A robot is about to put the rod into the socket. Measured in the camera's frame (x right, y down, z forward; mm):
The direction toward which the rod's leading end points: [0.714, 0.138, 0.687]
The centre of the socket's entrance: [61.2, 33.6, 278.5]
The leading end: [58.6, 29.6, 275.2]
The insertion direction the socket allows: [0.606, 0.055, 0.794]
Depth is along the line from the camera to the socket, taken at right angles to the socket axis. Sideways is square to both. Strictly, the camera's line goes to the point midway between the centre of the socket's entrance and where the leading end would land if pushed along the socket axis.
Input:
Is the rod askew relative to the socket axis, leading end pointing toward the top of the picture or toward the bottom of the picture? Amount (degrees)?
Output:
down, 6°
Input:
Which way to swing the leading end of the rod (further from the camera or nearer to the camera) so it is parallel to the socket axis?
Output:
further
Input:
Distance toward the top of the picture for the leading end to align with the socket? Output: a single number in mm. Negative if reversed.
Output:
-4
